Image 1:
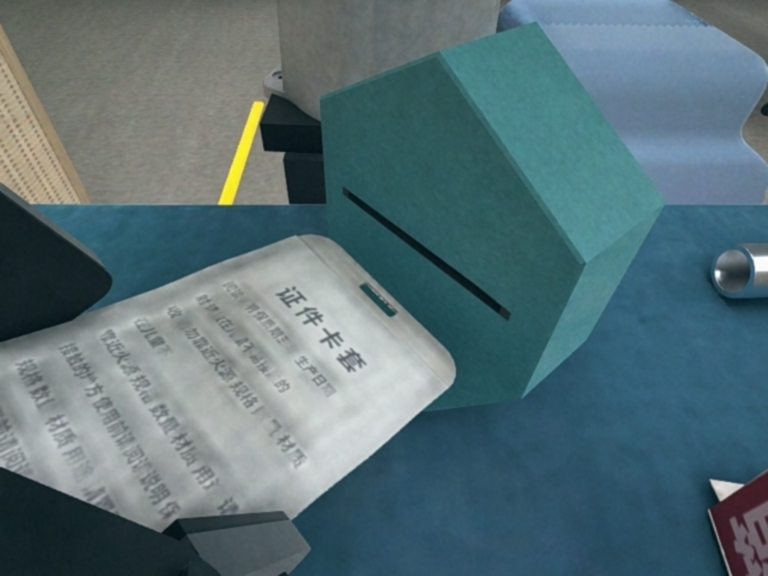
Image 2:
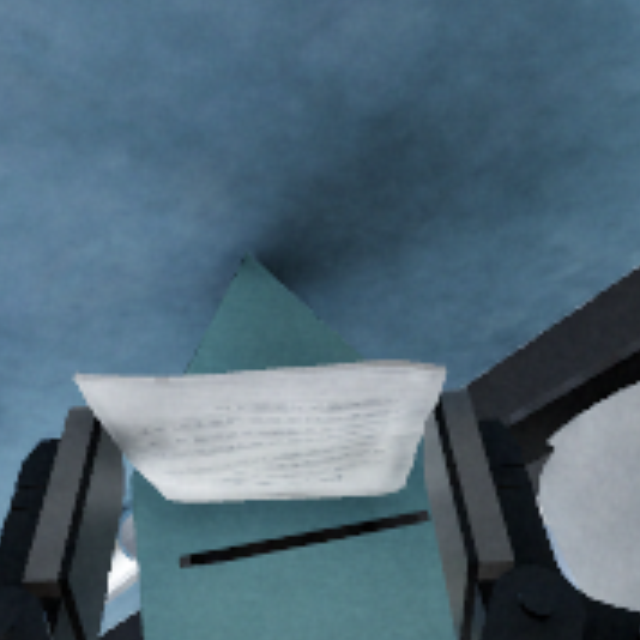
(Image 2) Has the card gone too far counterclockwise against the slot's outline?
No

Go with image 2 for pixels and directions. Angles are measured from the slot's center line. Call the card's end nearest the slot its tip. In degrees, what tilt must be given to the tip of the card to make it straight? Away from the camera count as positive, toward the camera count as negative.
-12°

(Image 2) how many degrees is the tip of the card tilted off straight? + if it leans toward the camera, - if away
-12°

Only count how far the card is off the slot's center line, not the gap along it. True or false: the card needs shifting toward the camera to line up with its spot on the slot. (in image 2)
True

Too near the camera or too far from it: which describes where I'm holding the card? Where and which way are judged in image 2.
Too far from it.

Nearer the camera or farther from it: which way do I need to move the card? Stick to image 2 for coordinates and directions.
Nearer the camera.

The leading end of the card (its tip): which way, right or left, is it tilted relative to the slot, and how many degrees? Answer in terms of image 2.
Right, 2°

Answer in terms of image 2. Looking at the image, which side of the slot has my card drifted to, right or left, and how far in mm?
Left, 6.0 mm
